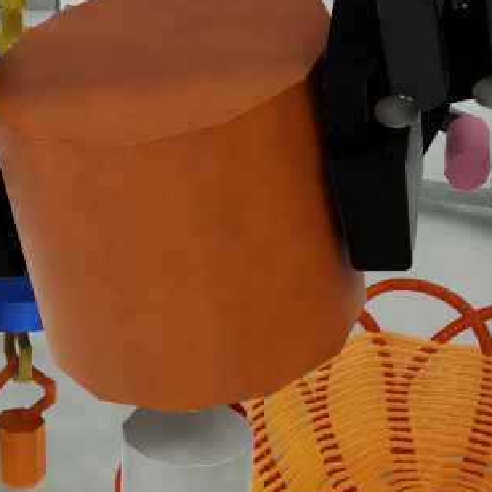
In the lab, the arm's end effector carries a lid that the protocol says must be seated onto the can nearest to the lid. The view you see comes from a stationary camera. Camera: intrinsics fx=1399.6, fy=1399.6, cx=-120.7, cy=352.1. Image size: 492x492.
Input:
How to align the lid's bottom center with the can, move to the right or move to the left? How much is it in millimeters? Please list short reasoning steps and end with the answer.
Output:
Bottom at (201, 311), can at (187, 429)
Gap along the axis ≈ 17.4 mm
Pushed straight on, it lands at (196, 418)
Its miss has a component of 9.0 px to the right
Scale that way ≈ 7.16 px/mm
Offset = 9.0 / 7.16 = 1.3 mm
Answer: 1.3 mm left
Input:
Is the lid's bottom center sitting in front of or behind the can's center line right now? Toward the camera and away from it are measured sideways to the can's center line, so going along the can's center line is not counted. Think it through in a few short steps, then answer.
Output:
Bottom at (201, 311), can at (187, 429)
Gap along the axis ≈ 17.4 mm
Pushed straight on, it lands at (196, 418)
Its miss has a component of 12.4 px away from the viewer
Scale that way ≈ 3.72 px/mm
Offset = 12.4 / 3.72 = 3.3 mm
Answer: behind
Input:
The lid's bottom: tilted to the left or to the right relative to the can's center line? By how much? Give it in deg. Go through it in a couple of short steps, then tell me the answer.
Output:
Bottom at (201, 311)
30 mm back along its center line: (165, 122)
If it were straight, that would be at (209, 103)
The difference has a component of 43.1 px to the left
At about 8.06 px/mm, that's 43.1 / 8.06 = 5.3 mm
Its top leans asin(5.3 / 30) = 10° that way, so its bottom points to the right
Answer: 10° right
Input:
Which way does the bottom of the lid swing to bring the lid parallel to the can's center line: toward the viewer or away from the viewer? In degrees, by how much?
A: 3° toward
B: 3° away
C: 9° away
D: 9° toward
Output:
D
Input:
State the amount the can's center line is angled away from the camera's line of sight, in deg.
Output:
58
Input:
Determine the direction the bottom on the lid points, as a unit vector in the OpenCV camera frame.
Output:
[0.28, 0.78, 0.56]
